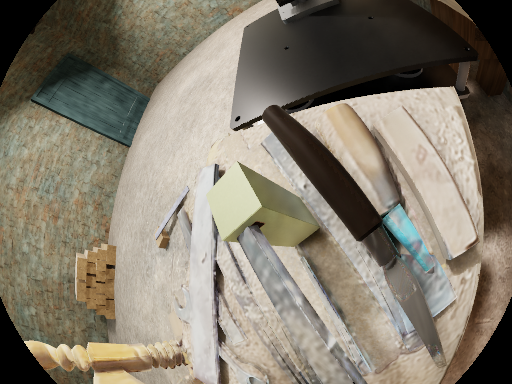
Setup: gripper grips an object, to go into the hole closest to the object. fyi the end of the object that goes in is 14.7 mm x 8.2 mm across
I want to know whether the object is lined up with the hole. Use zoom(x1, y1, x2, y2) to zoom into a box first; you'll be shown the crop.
zoom(190, 180, 310, 300)
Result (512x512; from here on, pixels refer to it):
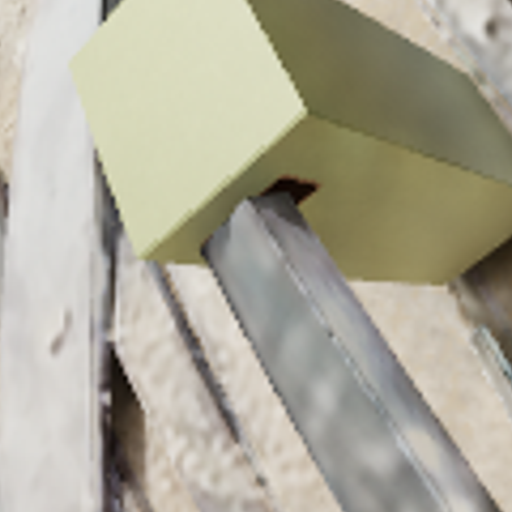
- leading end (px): (240, 217)
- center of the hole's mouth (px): (262, 214)
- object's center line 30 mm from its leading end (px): (353, 404)
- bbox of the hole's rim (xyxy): [205, 176, 320, 247]
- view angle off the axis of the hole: 64°
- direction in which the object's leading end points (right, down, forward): [-0.49, -0.70, 0.53]

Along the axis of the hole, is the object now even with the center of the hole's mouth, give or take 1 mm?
yes
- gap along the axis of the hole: 0.7 mm
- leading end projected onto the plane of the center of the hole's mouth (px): (238, 213)
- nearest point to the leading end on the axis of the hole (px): (264, 218)

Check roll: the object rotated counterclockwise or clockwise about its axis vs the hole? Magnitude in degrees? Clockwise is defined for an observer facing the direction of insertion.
counterclockwise, 16°

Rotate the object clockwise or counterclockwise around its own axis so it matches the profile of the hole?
clockwise

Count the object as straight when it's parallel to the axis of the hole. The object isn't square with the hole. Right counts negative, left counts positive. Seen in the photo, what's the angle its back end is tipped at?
-5°

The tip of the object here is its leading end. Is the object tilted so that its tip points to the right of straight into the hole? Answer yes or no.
no

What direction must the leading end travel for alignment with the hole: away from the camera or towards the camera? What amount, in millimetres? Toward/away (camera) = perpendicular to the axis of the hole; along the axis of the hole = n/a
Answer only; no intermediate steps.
away, 3.5 mm

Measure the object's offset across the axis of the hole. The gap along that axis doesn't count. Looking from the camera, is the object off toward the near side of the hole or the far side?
Near side

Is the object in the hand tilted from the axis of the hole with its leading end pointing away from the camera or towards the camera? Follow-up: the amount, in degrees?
towards, 2°

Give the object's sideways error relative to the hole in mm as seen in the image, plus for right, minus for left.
-3.0 mm

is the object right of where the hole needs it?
no
